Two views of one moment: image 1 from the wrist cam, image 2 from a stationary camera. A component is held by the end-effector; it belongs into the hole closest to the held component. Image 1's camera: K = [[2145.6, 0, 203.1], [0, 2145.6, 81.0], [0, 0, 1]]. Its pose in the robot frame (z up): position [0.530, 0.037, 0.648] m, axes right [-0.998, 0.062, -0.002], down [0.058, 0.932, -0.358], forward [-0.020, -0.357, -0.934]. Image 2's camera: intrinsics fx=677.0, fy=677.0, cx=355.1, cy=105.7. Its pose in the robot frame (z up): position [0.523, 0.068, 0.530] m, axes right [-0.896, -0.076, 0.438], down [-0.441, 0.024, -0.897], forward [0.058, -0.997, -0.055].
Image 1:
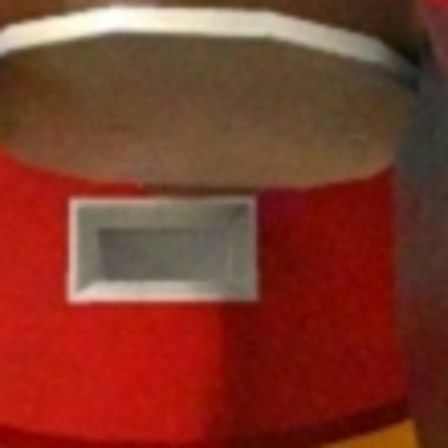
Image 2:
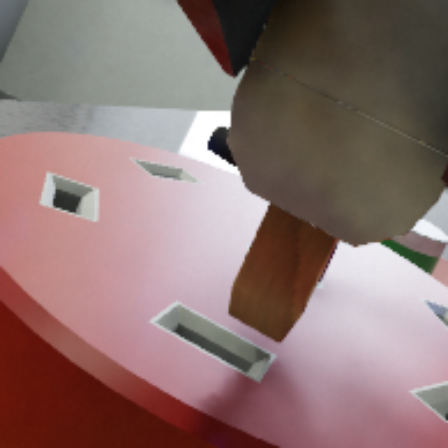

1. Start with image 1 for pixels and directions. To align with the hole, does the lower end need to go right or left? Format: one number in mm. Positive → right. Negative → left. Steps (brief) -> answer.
Lower end at (203, 185), hole at (162, 249)
Gap along the axis ≈ 1.6 mm
Pushed straight in, it lands at (203, 192)
Its miss has a component of 42.9 px right
Scale that way ≈ 13.34 px/mm
Offset = 42.9 / 13.34 = 3.2 mm
Answer: -3.2
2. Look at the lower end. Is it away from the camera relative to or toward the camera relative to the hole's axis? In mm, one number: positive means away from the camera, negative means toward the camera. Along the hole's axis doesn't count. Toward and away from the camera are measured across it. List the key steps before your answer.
Image 1: lower end at (203, 185), hole at (162, 249)
Image 2: lower end at (254, 327), hole at (215, 339)
Let g be the gap along the axis, d the offset away from image 1's camera, and s the offset to the right in image 1
s ≈ 3.2 mm
In image 1 it looks 4.5 mm out along the axis: 0.28 g + 0.96 d - 0.03 s = 4.5
In image 2 it looks 3.1 mm out along the axis: 0.91 g + 0.42 d - 0.05 s = 3.1
Solving: g = 1.6 mm, d = 4.3 mm
Answer: +4.3
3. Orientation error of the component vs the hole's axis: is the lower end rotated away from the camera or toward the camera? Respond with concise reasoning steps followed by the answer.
Lower end at (203, 185)
30 mm back along its center line: (197, 68)
If it were straight, that would be at (202, 33)
The difference has a component of 34.1 px toward the camera
At about 15.12 px/mm, that's 34.1 / 15.12 = 2.3 mm
Its tail end leans asin(2.3 / 30) = 4° that way, so its lower end points away from the camera
Answer: away
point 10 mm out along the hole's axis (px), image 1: (159, 208)
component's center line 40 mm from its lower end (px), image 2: (394, 27)
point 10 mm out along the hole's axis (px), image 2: (252, 263)
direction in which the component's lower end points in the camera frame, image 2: [-0.42, 0.90, 0.13]
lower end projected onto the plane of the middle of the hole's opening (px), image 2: (249, 339)
